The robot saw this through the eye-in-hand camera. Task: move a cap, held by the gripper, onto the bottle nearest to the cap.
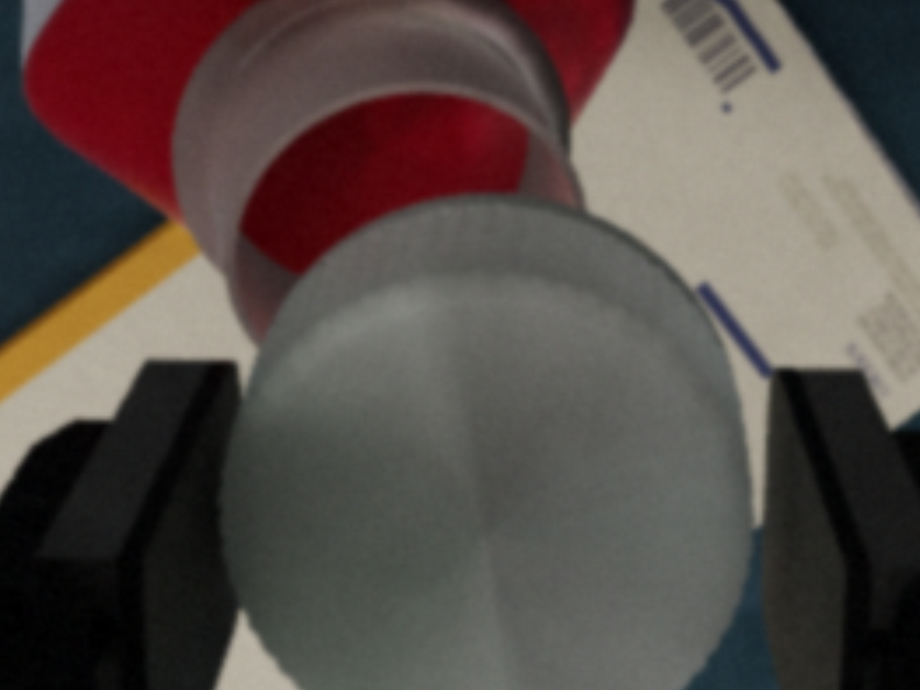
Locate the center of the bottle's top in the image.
(410, 251)

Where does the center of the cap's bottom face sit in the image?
(495, 427)

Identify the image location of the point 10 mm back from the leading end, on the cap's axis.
(492, 481)

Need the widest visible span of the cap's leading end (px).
490

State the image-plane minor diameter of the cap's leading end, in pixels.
454

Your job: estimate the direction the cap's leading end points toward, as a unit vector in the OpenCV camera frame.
[-0.01, -0.25, 0.97]

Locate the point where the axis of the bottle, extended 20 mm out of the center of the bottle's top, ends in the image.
(453, 370)

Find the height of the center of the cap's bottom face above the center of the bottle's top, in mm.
23.8

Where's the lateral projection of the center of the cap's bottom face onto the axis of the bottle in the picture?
(462, 396)

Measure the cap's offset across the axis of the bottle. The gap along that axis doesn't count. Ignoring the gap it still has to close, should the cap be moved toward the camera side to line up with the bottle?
Yes

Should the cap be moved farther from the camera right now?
No

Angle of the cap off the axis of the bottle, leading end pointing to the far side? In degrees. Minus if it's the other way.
14.8

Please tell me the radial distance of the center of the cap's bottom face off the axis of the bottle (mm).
4.5
